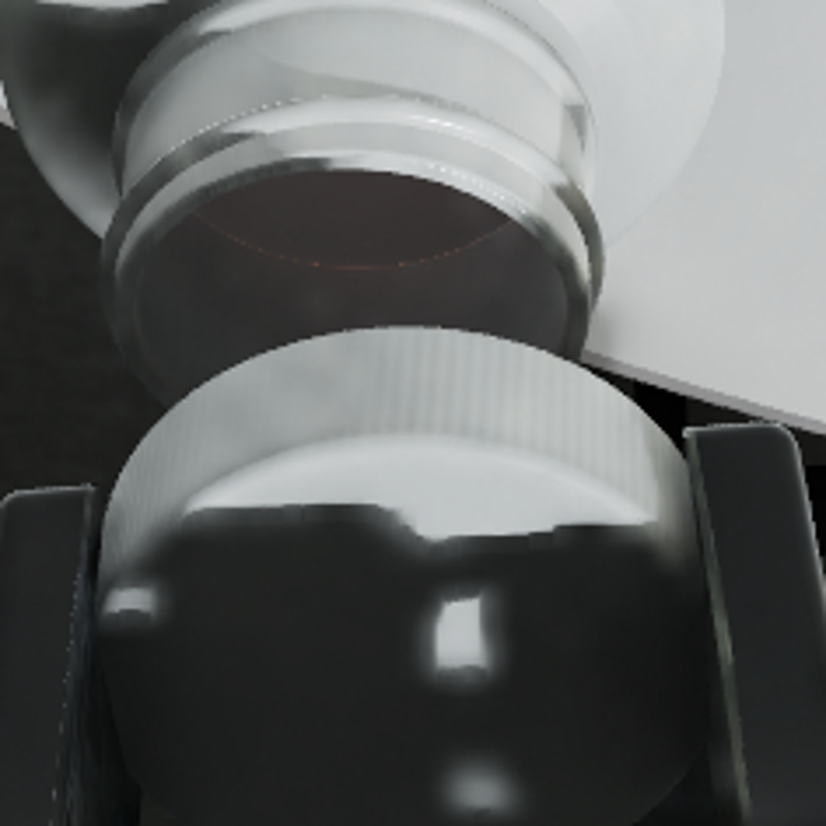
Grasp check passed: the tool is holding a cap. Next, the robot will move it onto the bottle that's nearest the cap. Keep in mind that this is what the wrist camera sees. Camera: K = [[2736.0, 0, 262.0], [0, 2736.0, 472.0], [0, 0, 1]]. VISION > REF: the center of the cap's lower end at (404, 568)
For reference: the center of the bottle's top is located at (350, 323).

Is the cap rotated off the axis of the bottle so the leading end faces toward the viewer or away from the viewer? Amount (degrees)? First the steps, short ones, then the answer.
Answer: Leading end at (404, 568)
10 mm back along its center line: (405, 674)
If it were straight, that would be at (403, 695)
The difference has a component of 17.8 px toward the viewer
At about 8.73 px/mm, that's 17.8 / 8.73 = 2.0 mm
Its rear end leans asin(2.0 / 10) = 12° that way, so its leading end points away from the viewer
Answer: 12 degrees away

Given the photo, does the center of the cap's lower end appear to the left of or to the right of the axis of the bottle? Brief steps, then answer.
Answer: Leading end at (404, 568), bottle at (350, 323)
Gap along the axis ≈ 24.3 mm
Pushed straight on, it lands at (407, 294)
Its miss has a component of 55.9 px to the right
Scale that way ≈ 13.87 px/mm
Offset = 55.9 / 13.87 = 4.0 mm
Answer: Right

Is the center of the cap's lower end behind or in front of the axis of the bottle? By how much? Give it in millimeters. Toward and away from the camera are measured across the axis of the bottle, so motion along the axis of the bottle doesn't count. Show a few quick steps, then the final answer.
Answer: Leading end at (404, 568), bottle at (350, 323)
Gap along the axis ≈ 24.3 mm
Pushed straight on, it lands at (407, 294)
Its miss has a component of 29.9 px toward the viewer
Scale that way ≈ 9.2 px/mm
Offset = 29.9 / 9.2 = 3.2 mm
Answer: 3.2 mm in front
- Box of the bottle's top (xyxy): [115, 156, 592, 470]
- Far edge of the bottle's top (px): (349, 472)
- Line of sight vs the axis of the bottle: 49 degrees
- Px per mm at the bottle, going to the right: 13.8
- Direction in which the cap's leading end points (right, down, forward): [0.04, -0.64, 0.76]
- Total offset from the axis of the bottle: 5.2 mm
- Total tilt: 12 degrees
